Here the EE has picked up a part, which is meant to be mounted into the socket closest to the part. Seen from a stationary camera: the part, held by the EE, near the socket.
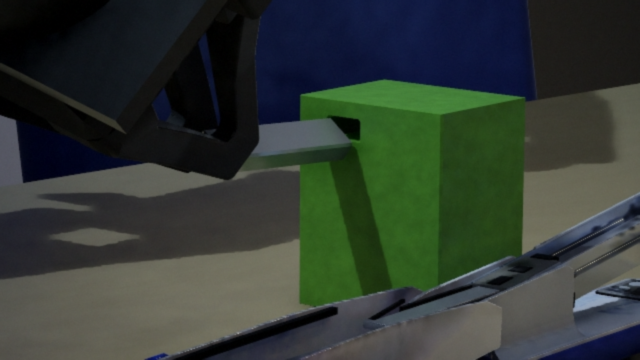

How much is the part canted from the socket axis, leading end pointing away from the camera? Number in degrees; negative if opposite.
1
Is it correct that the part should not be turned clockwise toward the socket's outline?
Yes
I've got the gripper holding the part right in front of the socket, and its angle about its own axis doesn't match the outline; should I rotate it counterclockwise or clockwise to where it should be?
Rotate it 36° counterclockwise.
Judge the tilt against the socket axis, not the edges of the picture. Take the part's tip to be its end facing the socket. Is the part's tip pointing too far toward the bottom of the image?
Yes
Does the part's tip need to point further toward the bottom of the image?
No
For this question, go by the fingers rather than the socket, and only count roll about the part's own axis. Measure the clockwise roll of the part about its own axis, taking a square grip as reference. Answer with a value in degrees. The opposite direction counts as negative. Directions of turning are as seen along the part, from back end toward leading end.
22
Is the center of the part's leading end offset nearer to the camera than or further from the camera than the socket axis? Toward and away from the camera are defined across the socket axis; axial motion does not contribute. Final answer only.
Further
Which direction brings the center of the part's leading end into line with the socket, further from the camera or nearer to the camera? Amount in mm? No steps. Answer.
Nearer, 2.3 mm
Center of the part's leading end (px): (336, 138)
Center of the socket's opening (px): (343, 128)
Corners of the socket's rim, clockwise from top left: (326, 114), (360, 119), (360, 143), (326, 138)
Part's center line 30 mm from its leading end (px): (266, 145)
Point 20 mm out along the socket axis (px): (297, 137)
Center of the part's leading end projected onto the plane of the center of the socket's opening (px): (338, 137)
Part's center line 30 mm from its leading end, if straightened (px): (266, 152)
